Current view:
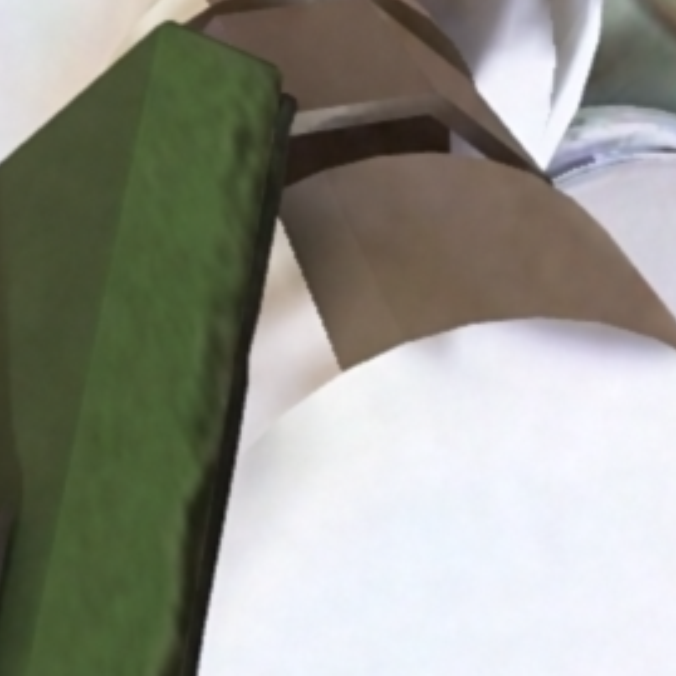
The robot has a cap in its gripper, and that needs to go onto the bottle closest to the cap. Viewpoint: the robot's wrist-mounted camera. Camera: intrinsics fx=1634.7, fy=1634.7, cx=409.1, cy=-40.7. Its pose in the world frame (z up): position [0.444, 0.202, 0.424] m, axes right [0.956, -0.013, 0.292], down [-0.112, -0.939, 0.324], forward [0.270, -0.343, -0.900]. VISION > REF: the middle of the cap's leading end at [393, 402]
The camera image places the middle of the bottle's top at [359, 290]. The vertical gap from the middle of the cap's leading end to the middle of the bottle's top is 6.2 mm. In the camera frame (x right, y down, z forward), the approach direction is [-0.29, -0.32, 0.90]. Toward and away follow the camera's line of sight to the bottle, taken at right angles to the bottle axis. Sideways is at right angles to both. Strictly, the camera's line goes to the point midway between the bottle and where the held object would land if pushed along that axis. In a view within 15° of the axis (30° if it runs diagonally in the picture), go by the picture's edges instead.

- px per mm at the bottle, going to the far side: 13.4
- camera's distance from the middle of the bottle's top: 10.5 cm
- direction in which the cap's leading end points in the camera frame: [-0.26, -0.32, 0.91]
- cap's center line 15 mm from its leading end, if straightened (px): [474, 566]
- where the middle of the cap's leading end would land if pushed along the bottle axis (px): [365, 347]

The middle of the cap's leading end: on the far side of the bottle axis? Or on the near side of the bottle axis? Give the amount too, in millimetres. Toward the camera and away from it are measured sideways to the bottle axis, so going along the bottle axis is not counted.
4 mm to the far side

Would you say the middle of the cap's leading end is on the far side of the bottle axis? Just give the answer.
yes

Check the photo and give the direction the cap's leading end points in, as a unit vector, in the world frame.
[0.03, -0.01, -1.00]

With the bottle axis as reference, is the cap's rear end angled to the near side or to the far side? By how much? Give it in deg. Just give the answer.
1° to the near side

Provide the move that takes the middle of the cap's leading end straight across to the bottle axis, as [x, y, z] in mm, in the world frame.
[-0.3, 4.2, 0.0]

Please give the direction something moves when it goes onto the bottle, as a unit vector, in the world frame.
[0.00, 0.00, -1.00]

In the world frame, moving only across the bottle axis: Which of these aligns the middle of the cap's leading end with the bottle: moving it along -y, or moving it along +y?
+y
